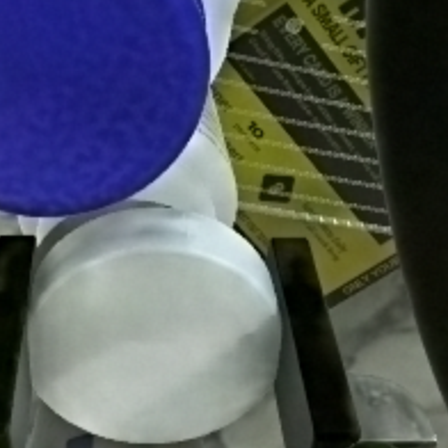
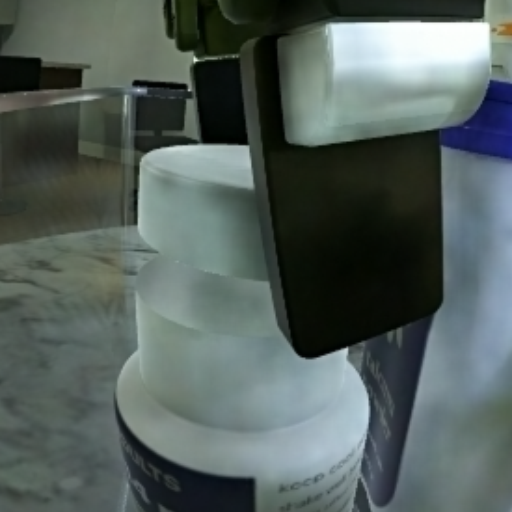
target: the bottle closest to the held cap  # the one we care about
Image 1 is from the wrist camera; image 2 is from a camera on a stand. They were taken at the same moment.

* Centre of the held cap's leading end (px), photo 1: (151,307)
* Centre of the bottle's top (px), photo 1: (128,280)
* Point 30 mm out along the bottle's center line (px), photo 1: (131,406)
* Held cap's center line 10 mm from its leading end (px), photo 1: (153,348)
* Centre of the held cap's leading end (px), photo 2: (275,229)
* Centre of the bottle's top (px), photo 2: (245,280)
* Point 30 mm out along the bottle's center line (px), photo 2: (257,115)
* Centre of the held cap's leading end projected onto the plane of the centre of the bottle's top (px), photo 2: (271,289)
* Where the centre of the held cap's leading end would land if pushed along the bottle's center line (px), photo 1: (149,266)
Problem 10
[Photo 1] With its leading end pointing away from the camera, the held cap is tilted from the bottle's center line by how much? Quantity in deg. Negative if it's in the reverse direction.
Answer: 0
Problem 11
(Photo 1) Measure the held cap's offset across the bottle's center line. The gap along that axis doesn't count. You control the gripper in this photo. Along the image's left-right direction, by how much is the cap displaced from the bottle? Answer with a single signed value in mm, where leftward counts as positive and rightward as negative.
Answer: -4.4 mm
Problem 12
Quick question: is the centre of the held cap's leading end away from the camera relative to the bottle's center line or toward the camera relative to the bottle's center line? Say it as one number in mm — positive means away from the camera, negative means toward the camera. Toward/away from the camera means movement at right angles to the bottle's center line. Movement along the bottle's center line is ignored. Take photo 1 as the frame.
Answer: -3.5
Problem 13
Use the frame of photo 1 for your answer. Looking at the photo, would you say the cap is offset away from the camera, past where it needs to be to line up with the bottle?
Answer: No
